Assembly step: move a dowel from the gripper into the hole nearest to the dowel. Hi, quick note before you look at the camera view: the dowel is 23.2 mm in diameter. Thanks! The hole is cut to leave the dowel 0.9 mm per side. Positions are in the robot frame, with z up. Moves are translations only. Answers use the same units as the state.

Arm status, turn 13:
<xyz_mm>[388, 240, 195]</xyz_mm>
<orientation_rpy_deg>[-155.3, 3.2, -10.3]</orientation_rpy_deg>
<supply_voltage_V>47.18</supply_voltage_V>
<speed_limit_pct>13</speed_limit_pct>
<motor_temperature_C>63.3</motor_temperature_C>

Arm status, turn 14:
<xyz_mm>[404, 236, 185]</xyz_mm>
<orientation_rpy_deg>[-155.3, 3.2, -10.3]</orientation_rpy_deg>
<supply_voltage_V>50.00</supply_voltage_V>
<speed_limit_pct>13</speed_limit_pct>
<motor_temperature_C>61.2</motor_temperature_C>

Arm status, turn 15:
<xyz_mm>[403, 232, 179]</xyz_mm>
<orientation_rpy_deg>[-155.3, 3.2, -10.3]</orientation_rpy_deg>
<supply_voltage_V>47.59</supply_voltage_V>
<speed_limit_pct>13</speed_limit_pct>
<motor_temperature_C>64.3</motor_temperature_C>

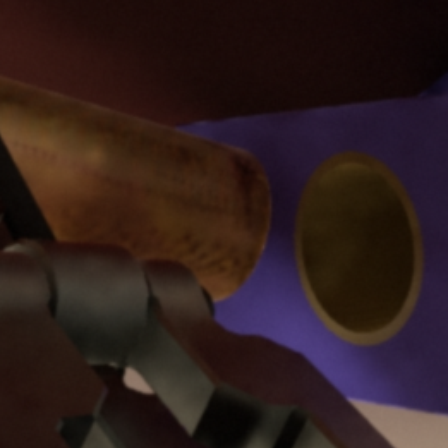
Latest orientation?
[-155.3, 3.2, -10.3]
